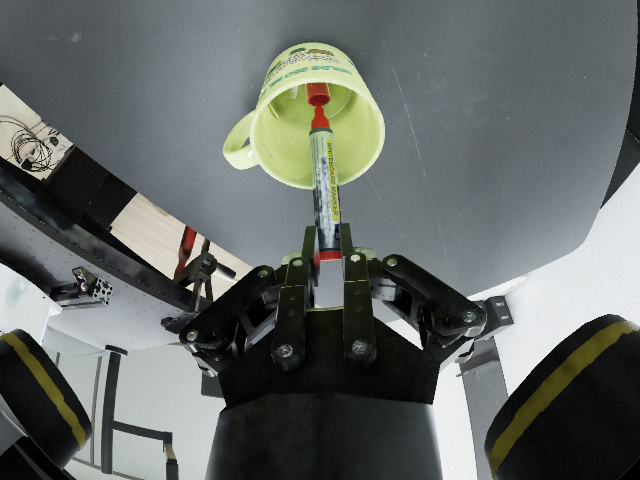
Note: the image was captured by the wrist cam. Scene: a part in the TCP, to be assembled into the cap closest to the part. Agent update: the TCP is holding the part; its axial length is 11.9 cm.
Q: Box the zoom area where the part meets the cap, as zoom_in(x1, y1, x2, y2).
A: zoom_in(290, 70, 390, 170)
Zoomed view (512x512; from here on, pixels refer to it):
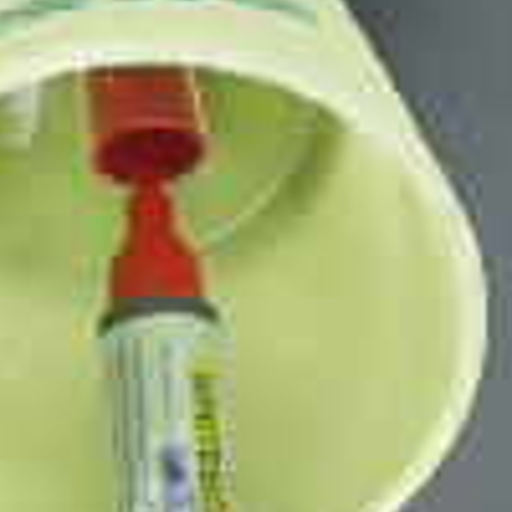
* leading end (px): (145, 169)
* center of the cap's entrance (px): (148, 155)
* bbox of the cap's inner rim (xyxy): [98, 126, 198, 182]
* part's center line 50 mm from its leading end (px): (171, 467)
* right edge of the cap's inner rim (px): (198, 147)
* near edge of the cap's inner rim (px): (143, 127)
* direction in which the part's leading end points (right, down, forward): [-0.07, -0.99, 0.10]
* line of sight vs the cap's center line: 56°
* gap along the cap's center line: 1.6 mm
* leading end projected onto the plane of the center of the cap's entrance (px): (144, 160)
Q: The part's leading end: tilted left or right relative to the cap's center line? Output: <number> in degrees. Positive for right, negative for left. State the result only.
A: 3
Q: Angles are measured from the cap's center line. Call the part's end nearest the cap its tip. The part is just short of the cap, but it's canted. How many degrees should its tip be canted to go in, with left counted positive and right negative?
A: +3°
